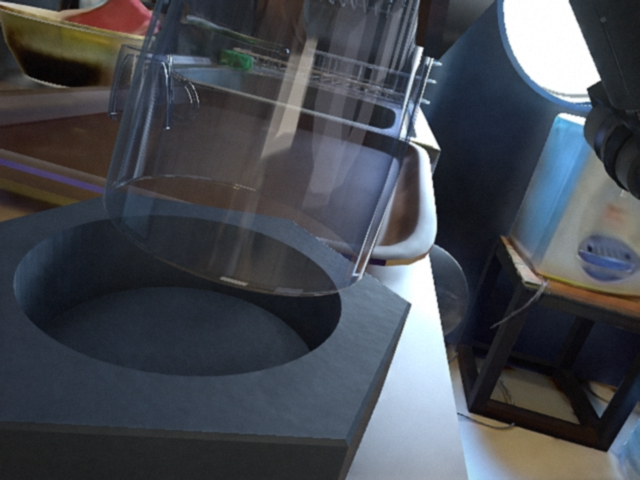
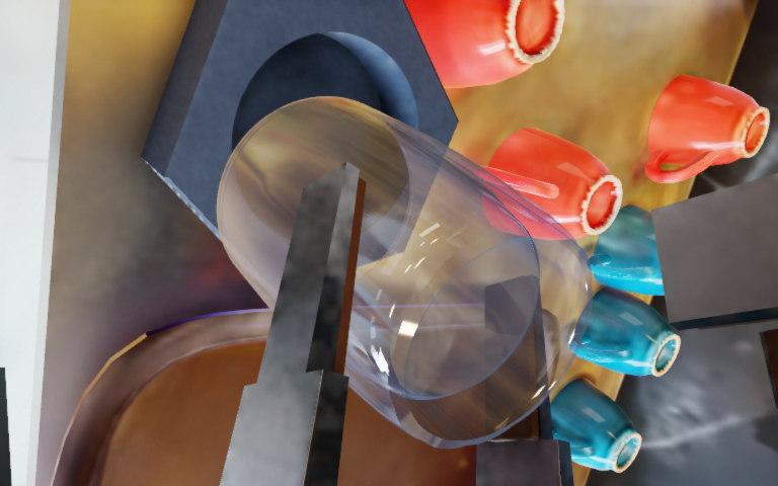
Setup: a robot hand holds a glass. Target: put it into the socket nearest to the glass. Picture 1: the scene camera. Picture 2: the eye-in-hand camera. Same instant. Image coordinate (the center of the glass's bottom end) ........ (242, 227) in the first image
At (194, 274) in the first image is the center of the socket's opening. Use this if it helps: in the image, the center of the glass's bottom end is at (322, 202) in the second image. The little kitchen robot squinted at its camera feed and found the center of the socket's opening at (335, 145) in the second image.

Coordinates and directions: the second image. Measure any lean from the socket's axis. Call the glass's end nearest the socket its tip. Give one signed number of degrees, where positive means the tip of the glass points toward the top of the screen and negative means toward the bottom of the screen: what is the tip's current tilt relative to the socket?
4
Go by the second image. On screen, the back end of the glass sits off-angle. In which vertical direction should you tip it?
Up
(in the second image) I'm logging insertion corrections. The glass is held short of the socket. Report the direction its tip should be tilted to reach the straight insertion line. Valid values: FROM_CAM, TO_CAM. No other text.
TO_CAM
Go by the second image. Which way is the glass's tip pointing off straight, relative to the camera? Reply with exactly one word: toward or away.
away
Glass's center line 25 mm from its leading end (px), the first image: (266, 148)
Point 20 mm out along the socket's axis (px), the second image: (363, 155)
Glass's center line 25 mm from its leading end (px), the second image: (350, 224)
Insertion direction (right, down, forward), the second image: [-0.57, -0.32, 0.76]
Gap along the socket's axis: 8 mm
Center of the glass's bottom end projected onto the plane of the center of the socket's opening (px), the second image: (312, 197)
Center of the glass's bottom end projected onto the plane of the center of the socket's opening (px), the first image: (238, 251)
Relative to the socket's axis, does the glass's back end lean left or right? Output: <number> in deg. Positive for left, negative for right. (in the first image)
-6
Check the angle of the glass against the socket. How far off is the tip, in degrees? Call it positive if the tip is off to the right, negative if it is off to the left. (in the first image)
-6°
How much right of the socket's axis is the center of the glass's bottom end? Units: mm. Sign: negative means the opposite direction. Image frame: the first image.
11
